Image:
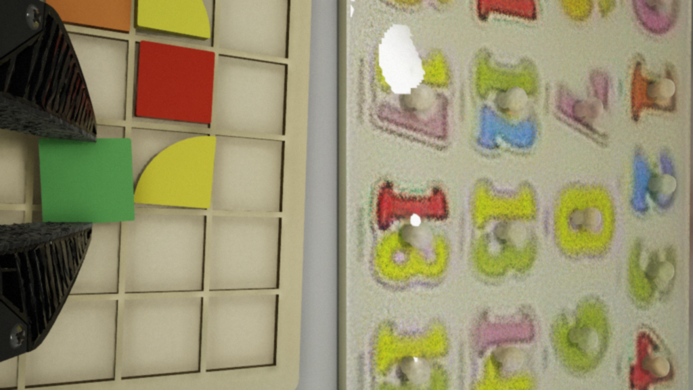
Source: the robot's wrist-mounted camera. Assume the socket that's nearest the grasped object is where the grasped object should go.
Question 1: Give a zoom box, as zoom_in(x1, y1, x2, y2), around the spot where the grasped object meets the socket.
zoom_in(0, 100, 230, 330)
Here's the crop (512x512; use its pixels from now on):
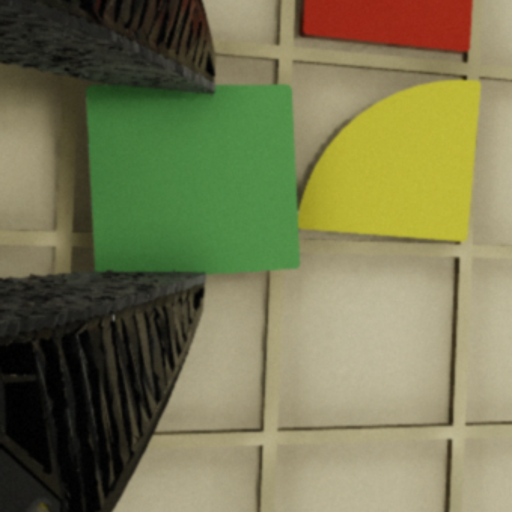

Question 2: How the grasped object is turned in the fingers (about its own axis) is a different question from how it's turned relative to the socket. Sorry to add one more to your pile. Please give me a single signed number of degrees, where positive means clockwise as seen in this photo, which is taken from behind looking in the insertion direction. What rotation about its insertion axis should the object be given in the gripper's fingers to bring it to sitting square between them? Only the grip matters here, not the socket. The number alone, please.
5

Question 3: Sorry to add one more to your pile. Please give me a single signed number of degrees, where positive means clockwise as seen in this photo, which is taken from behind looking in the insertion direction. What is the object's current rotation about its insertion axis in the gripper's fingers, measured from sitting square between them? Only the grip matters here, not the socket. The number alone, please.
-5

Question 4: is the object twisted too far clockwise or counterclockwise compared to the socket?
counterclockwise

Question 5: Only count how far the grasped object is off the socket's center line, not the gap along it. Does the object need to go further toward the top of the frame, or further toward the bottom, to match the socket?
Further toward the top

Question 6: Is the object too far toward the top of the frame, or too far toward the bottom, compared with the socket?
Too far toward the bottom
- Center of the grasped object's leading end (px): [193, 180]
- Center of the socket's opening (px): [178, 142]
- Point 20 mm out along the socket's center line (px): [188, 138]
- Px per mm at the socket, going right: 7.2
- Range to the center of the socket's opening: 22.5 cm
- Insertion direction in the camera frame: [-0.46, -0.01, 0.89]
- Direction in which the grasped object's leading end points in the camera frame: [-0.47, -0.01, 0.88]

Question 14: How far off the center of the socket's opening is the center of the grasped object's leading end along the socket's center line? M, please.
Unclear from nearly end-on: probably 0.0000 to 0.0180 m. A look from the side would help.
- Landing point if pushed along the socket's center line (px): [186, 181]
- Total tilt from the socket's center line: 1 degree
